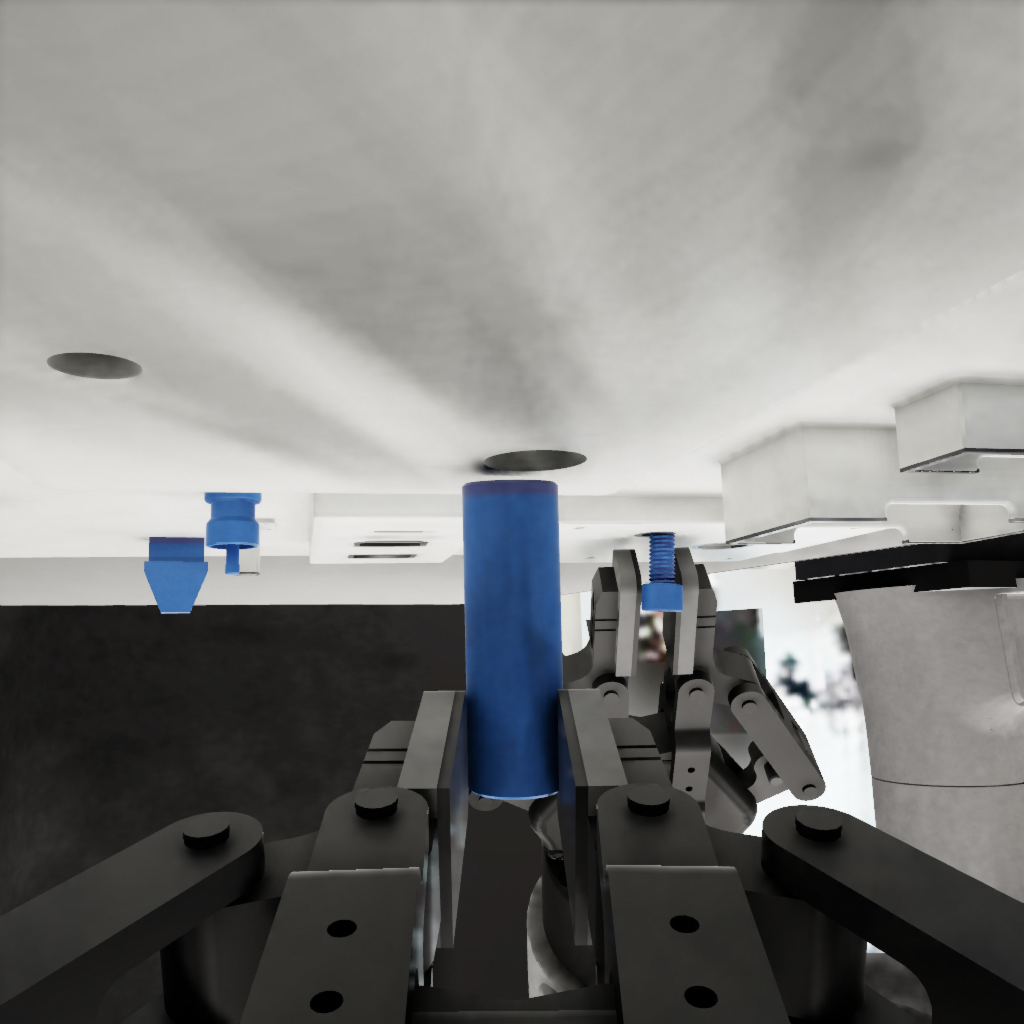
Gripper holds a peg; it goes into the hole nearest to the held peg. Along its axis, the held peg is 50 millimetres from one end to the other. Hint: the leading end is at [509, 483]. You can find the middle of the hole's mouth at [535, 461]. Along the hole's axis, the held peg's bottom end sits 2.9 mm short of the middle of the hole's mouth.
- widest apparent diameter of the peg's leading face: 96 px
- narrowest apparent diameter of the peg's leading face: 7 px
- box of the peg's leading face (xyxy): [462, 479, 557, 486]
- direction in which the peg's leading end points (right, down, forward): [-0.02, -1.00, 0.05]
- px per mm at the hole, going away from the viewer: 1.2
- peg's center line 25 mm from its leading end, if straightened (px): [514, 634]
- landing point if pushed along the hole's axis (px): [509, 466]
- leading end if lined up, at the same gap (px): [535, 478]
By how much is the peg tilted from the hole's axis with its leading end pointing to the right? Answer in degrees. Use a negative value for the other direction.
+1
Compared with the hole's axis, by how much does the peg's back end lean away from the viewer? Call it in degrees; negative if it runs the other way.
+6
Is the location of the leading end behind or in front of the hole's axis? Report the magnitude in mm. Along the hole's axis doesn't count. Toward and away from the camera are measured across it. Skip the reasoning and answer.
3 mm behind
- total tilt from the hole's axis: 6°
